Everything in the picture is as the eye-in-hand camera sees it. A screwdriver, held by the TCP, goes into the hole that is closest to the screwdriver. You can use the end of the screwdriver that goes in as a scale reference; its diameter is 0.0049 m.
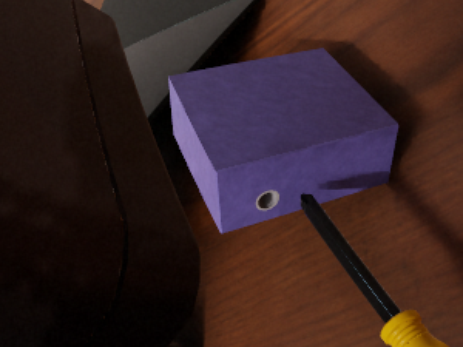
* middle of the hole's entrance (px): [267, 200]
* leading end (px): [302, 195]
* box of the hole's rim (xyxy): [257, 192, 277, 208]
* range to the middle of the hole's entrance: 15.8 cm
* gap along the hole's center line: 3.6 mm
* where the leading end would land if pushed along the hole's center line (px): [296, 187]
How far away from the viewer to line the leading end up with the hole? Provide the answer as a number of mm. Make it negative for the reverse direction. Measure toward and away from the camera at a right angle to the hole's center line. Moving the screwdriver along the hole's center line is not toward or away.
-2.0
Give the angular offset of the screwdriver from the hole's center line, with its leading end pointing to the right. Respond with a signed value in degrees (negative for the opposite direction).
-0.6
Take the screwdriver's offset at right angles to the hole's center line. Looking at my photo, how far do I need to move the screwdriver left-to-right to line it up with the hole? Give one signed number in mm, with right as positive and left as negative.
-9.0 mm
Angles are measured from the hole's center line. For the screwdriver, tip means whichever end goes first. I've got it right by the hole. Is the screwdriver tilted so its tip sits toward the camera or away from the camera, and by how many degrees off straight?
Tip toward the camera, 2.0°
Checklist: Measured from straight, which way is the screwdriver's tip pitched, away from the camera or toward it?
The tip is pitched 2.0° toward the camera.
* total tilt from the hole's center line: 2.1 deg
